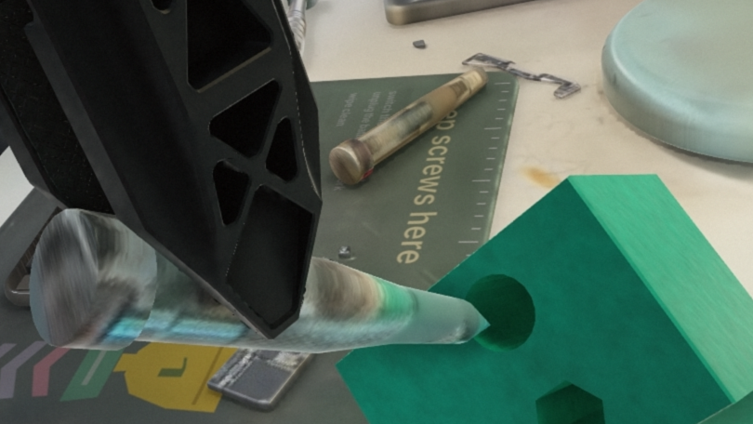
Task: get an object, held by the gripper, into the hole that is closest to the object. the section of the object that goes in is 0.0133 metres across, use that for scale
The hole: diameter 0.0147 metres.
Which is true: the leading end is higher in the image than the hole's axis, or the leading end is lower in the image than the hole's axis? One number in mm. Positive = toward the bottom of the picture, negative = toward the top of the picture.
1.8
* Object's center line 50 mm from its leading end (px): [291, 302]
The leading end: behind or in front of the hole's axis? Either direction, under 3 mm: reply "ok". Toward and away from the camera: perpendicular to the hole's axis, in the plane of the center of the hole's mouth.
ok
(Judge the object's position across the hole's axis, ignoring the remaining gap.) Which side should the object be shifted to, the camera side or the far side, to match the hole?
The camera side, 0.8 mm.
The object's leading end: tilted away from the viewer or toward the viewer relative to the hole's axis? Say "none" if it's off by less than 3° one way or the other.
Toward
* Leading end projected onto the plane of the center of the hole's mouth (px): [497, 323]
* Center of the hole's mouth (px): [498, 312]
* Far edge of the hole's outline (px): [464, 322]
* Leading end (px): [490, 324]
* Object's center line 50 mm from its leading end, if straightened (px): [337, 367]
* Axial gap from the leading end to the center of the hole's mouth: 2.9 mm
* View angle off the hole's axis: 27°
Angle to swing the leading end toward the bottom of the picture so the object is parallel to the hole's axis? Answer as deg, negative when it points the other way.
-13
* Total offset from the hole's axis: 1.9 mm
